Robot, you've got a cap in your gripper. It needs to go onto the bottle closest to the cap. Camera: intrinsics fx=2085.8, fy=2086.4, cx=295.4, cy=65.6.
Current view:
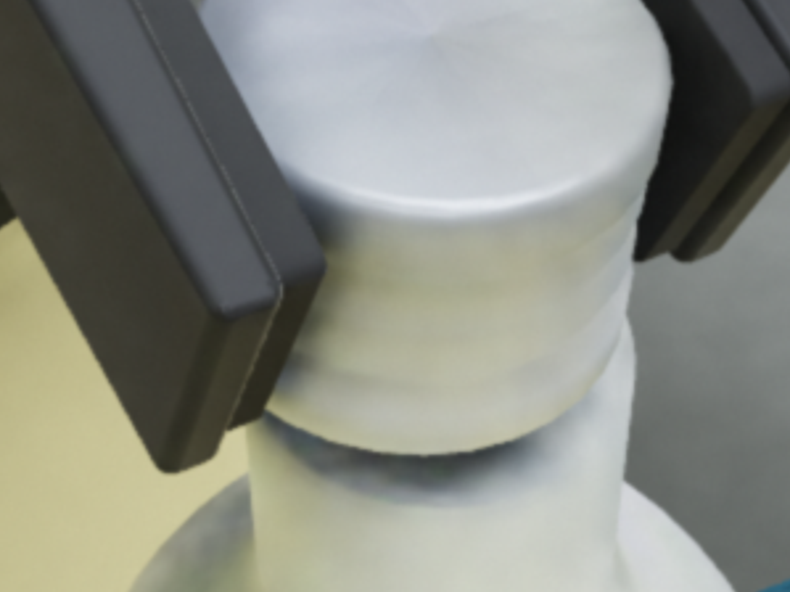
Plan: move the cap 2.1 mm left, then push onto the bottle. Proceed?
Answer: Not yet. That move goes the wrong way. Tilt the cap's upper end 4 degrees left, pivoting on its bottom. Move the cap 2.1 mm right. Then slide it straight on.

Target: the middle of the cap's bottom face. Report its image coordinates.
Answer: (404, 289)

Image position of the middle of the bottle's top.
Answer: (436, 349)

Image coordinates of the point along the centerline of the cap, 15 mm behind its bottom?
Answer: (421, 125)

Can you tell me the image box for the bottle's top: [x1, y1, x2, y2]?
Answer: [239, 206, 634, 513]

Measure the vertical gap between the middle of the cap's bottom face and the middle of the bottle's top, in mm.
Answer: 6.6 mm

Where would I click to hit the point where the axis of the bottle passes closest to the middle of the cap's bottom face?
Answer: (436, 285)

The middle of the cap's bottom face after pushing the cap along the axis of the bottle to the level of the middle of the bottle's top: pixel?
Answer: (404, 353)

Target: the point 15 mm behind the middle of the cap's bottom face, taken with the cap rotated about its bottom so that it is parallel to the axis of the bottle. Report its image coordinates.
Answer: (403, 127)

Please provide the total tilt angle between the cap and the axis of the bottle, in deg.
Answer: 4 degrees
